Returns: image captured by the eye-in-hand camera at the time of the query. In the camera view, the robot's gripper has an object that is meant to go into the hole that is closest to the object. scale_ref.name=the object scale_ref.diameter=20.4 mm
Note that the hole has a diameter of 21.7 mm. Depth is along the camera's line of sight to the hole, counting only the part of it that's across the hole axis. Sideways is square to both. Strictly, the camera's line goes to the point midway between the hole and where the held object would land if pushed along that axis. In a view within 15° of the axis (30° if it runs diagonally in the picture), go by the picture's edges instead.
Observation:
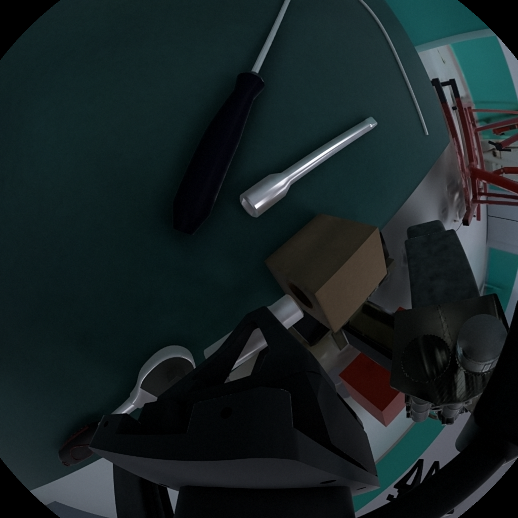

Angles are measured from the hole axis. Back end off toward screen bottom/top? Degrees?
Toward screen top, 6°
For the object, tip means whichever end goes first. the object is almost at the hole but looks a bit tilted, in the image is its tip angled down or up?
its tip is angled down.
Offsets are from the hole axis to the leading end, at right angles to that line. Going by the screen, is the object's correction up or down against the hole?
The correction is up on the screen.
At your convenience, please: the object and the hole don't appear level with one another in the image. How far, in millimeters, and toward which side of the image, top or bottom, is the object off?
Toward the bottom, 2.2 mm
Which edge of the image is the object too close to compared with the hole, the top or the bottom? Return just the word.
bottom
